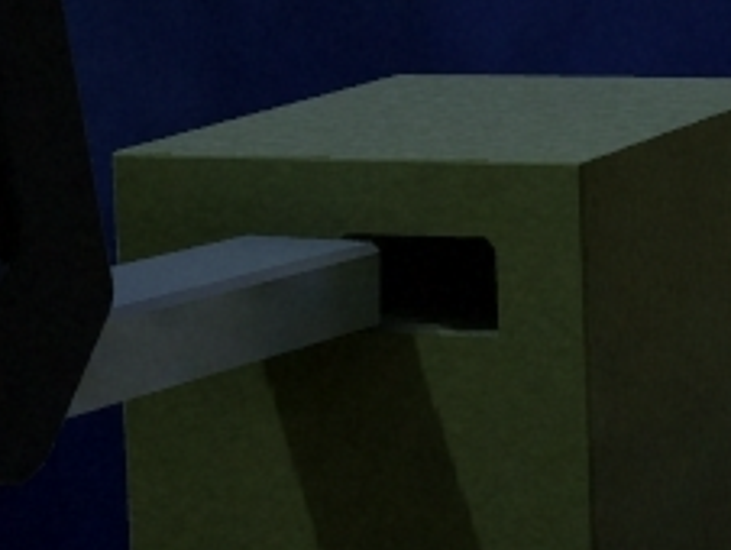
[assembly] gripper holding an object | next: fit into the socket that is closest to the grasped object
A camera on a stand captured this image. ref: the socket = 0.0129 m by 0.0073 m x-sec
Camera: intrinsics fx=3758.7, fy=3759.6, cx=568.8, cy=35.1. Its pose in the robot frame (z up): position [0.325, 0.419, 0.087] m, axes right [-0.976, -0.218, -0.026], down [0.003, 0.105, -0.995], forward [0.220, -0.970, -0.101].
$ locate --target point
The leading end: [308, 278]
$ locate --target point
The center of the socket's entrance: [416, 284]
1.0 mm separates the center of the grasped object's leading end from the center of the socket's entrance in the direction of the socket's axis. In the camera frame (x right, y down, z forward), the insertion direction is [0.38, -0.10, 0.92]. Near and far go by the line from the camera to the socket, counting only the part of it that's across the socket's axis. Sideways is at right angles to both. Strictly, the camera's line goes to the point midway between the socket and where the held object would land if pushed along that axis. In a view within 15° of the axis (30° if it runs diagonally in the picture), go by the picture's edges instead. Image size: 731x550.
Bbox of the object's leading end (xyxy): [239, 234, 379, 323]
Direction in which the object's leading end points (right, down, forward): [0.38, -0.06, 0.92]
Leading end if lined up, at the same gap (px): [410, 286]
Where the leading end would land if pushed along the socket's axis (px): [314, 276]
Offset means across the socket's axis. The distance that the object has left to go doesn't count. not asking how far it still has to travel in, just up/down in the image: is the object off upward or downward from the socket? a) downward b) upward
b
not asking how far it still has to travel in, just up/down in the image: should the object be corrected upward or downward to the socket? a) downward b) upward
a
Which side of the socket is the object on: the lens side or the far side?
the far side
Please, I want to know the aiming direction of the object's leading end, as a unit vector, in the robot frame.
[-0.17, -0.98, -0.05]
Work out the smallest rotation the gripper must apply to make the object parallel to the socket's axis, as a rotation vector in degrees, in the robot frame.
[-3, 0, 0]
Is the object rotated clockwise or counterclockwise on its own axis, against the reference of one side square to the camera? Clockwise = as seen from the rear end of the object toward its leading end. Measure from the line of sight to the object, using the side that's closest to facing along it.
Clockwise
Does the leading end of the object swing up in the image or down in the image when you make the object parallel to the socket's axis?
Up
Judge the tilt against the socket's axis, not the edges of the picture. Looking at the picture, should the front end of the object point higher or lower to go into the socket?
higher
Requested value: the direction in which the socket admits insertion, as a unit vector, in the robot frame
[-0.17, -0.99, 0.00]
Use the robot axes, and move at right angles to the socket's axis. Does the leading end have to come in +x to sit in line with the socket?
No
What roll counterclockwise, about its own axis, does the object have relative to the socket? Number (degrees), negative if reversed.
-1.2
